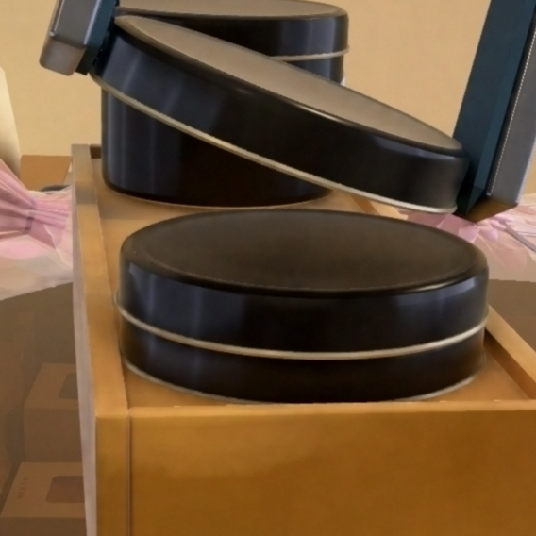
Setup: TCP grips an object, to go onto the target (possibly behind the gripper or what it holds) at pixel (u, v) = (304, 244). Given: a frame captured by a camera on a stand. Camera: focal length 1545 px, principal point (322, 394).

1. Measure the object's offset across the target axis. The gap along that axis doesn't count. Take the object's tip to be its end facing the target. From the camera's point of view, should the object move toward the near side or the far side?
Toward the far side.
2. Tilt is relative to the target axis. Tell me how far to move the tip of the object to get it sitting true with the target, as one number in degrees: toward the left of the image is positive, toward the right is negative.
-18°
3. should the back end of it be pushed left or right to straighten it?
left
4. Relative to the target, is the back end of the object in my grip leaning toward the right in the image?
Yes
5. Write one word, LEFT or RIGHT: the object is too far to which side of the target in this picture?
LEFT
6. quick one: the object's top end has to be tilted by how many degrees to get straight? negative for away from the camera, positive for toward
+2°
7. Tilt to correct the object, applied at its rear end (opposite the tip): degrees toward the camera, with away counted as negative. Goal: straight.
2°
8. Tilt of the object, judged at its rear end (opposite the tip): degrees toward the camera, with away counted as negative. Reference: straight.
-2°
